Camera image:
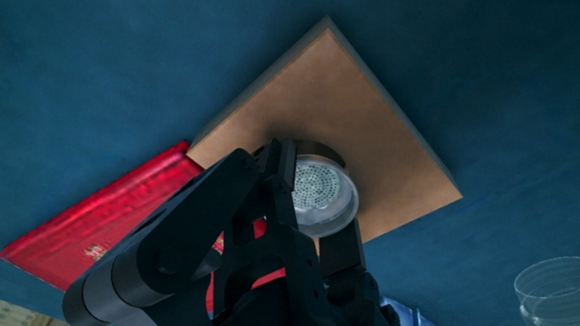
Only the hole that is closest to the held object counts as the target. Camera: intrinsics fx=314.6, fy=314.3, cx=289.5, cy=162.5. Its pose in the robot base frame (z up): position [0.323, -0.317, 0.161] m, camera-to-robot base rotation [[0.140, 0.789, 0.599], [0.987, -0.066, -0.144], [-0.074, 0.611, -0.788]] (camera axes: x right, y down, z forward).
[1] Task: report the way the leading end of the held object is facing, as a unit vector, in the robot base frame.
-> [0.08, -0.02, -1.00]
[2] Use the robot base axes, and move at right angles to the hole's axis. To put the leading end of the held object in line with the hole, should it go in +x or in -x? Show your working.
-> Move right ≈ -4.3 mm, along [0.16, 0.99, 0.00]
Move away from the camera ≈ -2.4 mm, along [0.99, -0.16, 0.00]
x: -4.3 × 0.16 + -2.4 × 0.99 = -3.1 mm
Final answer: -x
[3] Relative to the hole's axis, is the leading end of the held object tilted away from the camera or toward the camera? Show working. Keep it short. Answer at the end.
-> Leading end at (308, 185)
30 mm back along its center line: (306, 224)
If it were straight, that would be at (306, 227)
The difference has a component of 3.3 px toward the camera
At about 1.42 px/mm, that's 3.3 / 1.42 = 2.3 mm
Its back end leans asin(2.3 / 30) = 4° that way, so its leading end points away from the camera
Final answer: away
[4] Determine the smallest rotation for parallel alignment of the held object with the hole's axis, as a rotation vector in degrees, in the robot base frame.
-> [1, 4, 0]
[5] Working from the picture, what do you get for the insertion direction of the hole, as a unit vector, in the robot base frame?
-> [0.00, 0.00, -1.00]
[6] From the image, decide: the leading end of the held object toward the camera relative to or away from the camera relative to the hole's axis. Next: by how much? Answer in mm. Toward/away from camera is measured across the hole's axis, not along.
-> away, 2.4 mm
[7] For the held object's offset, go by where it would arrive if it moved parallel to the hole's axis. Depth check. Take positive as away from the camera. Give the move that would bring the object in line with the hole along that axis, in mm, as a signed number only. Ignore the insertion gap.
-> -2.4
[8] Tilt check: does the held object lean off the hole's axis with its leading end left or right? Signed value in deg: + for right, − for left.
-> 0
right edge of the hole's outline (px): (348, 181)
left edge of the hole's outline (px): (253, 176)
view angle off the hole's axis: 41 degrees
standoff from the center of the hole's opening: 2.0 mm
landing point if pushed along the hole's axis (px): (308, 182)
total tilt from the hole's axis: 4 degrees
